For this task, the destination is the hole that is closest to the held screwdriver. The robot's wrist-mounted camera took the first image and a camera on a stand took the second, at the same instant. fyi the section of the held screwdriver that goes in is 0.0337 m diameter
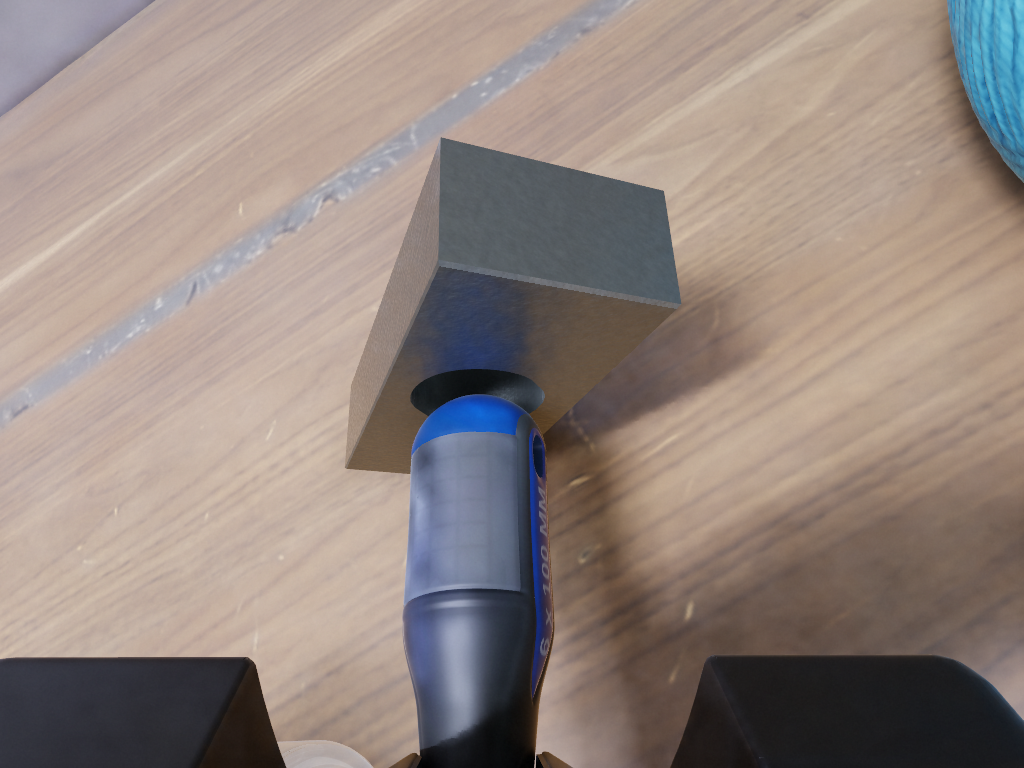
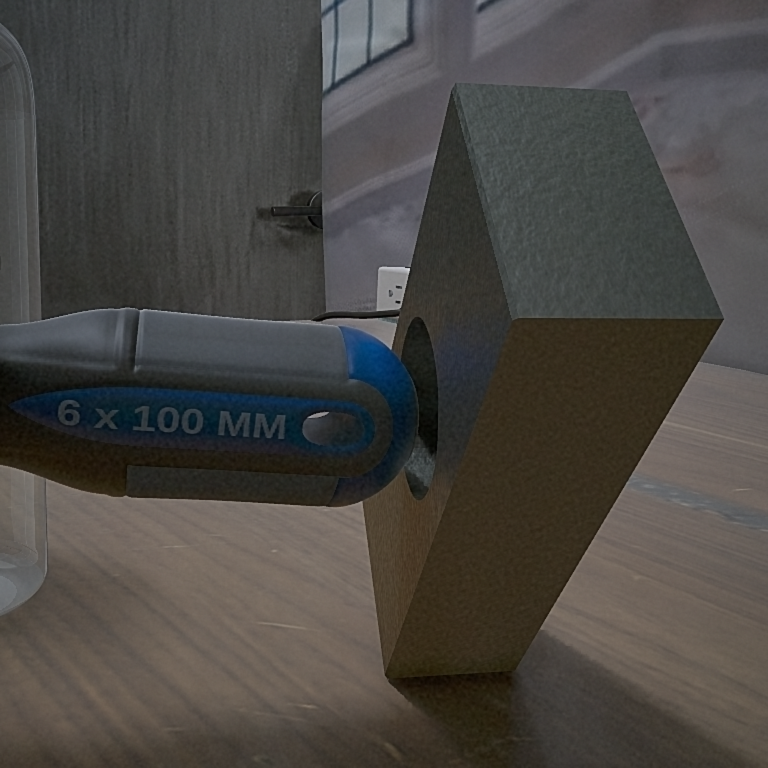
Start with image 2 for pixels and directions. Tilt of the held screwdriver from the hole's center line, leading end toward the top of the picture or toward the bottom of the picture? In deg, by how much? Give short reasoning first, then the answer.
Leading end at (412, 421)
50 mm back along its center line: (145, 404)
If it were straight, that would be at (144, 425)
The difference has a component of 21.1 px toward the top of the picture
At about 5.52 px/mm, that's 21.1 / 5.52 = 3.8 mm
Its back end leans asin(3.8 / 50) = 4° that way, so its leading end points toward the bottom of the picture
So: Down, 4 degrees

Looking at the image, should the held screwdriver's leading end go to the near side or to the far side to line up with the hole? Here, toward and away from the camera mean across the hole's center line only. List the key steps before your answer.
Image 2: leading end at (412, 421), hole at (416, 408)
Image 1: leading end at (478, 405), hole at (477, 399)
Let g be the gap along the axis, d the offset away from image 2's camera, and s the offset downward in image 2
s ≈ 2.4 mm
In image 2 it looks 0.9 mm out along the axis: 0.98 g + 0.22 d = 0.9
In image 1 it looks 0.3 mm across the axis (right is positive): -0.81 d + 0.59 s = 0.3
Solving: g = 0.6 mm, d = 1.4 mm
So: Near side

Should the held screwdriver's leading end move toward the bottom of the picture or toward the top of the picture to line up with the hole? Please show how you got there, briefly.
Leading end at (412, 421), hole at (416, 408)
Gap along the axis ≈ 0.6 mm
Pushed straight in, it lands at (415, 421)
Its miss has a component of 12.8 px toward the bottom of the picture
Scale that way ≈ 5.24 px/mm
Offset = 12.8 / 5.24 = 2.4 mm
So: Up

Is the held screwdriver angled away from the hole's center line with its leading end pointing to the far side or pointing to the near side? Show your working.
If it were straight, the held screwdriver would be seen about 78° from end-on
It's seen about 75° from end-on
Its back end leans 78 - 75 = 3° to the near side, so its leading end points to the far side
So: Far side

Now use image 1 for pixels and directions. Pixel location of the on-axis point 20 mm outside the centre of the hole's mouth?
(478, 472)

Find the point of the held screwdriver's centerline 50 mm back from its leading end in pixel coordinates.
(479, 598)

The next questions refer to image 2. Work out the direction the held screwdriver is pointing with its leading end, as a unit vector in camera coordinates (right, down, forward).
[0.97, 0.07, 0.23]

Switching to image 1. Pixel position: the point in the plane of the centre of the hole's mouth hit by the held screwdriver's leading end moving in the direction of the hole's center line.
(478, 403)
